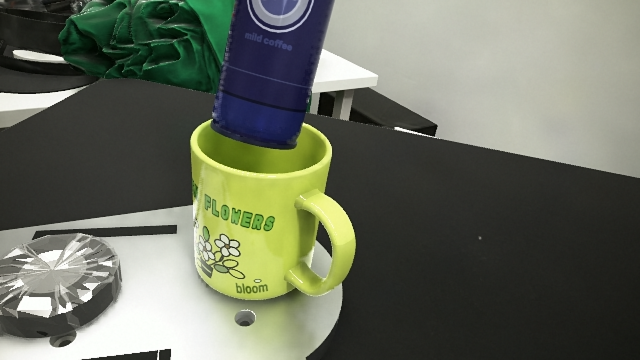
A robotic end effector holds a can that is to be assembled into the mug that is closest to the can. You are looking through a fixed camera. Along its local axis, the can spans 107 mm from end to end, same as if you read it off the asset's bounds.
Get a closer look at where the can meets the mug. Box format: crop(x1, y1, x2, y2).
crop(100, 0, 440, 340)
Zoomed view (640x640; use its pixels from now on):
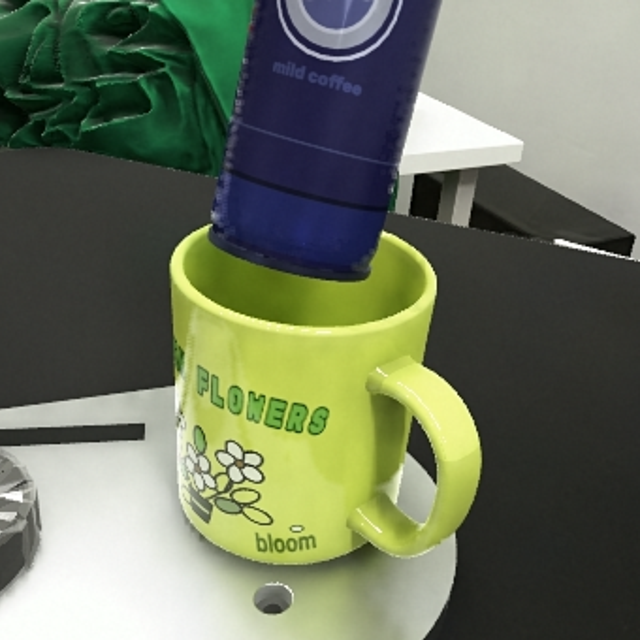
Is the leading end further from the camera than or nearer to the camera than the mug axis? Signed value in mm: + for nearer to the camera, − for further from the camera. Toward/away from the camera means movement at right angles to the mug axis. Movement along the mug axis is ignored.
13
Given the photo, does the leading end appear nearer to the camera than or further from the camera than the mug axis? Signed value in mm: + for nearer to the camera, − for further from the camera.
13
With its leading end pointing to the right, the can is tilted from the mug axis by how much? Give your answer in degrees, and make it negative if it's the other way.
-9.1
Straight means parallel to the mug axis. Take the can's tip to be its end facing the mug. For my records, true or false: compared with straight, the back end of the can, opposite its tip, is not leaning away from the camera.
False
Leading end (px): (290, 255)
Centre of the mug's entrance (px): (307, 263)
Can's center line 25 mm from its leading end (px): (309, 174)
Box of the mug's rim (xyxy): [182, 214, 426, 325]
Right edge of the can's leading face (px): (369, 274)
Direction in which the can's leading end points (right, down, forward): [-0.26, 0.93, 0.26]
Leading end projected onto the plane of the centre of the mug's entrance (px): (288, 280)
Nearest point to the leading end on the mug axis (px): (309, 239)
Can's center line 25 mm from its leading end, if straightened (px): (295, 177)
